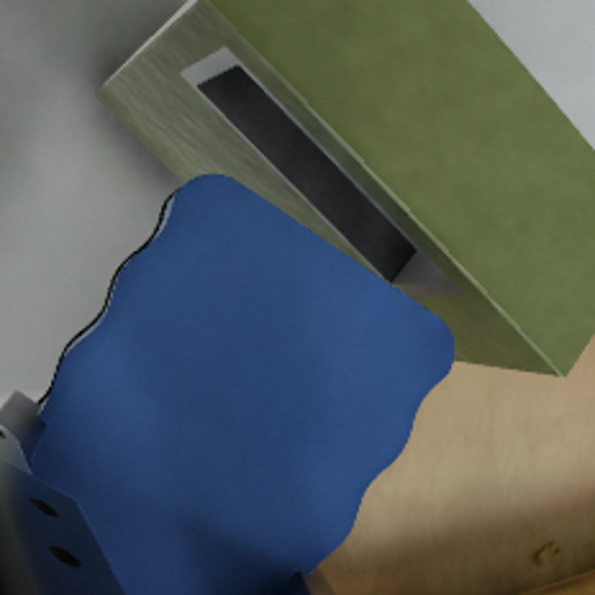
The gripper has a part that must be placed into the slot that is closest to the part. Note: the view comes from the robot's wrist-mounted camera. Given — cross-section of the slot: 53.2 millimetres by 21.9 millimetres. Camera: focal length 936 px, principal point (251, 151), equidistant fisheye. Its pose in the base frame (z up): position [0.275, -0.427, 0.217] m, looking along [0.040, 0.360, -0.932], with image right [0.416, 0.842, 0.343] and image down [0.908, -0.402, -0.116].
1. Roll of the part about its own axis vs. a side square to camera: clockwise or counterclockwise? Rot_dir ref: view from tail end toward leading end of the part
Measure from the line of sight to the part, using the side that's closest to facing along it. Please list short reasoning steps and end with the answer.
Across its leading end, its midline runs from (209, 170) to (436, 323)
Square to the camera, that would run from (208, 174) to (444, 323)
So it's rolled about 10° clockwise
Answer: clockwise
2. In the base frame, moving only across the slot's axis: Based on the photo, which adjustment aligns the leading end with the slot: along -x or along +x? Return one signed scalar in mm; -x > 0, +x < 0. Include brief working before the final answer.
Move right ≈ -7.9 mm, along [0.89, 0.35, 0.28]
Move to the far side ≈ 6.2 mm, along [0.26, 0.10, -0.96]
x: -7.9 × 0.89 + 6.2 × 0.26 = -5.4 mm
Answer: 5.4
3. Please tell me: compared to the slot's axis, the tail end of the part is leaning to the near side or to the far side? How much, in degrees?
8° to the far side
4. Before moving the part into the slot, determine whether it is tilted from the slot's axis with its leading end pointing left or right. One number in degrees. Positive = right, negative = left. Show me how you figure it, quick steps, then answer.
Leading end at (326, 249)
50 mm back along its center line: (158, 504)
If it were straight, that would be at (125, 485)
The difference has a component of 40.4 px right
At about 6.33 px/mm, that's 40.4 / 6.33 = 6.4 mm
Its tail end leans asin(6.4 / 50) = 7° that way, so its leading end points left
Answer: -7
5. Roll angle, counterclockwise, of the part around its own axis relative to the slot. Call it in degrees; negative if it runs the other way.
9
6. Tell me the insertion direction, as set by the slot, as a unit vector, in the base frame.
[-0.36, 0.93, 0.00]
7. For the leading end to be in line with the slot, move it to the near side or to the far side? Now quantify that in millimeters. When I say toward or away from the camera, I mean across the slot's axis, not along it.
6.2 mm to the far side
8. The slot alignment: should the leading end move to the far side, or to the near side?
far side
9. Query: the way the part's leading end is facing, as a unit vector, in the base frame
[-0.51, 0.86, 0.09]
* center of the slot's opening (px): (320, 183)
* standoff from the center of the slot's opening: 10.5 mm
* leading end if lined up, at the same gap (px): (283, 227)
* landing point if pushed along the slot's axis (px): (364, 203)
